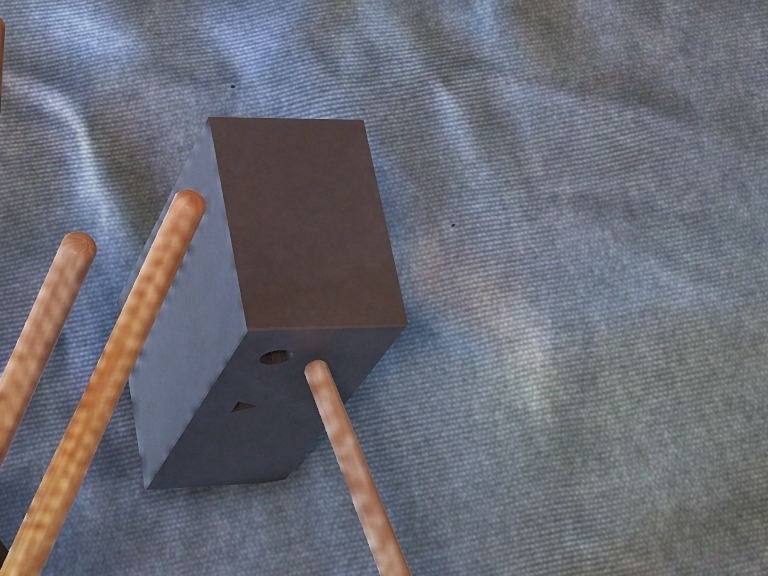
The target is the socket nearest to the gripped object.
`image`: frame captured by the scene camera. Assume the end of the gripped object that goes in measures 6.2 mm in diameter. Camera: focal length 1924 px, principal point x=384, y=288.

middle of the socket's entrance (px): x=275, y=357
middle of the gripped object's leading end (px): x=314, y=364
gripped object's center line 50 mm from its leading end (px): x=384, y=544
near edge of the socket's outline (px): x=274, y=350
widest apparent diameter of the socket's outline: 34 px
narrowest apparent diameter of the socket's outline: 13 px
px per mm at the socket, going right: 4.3
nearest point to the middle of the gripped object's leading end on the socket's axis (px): x=277, y=367
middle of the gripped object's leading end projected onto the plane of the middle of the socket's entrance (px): x=312, y=354

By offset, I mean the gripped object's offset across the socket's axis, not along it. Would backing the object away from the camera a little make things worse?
Yes

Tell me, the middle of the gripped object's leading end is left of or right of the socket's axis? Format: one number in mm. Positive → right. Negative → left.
9

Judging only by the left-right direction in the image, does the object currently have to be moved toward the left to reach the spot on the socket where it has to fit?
Yes

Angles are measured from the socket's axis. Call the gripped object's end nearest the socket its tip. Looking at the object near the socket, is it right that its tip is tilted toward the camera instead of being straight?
No

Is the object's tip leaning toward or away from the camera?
It's leaning away from the camera.
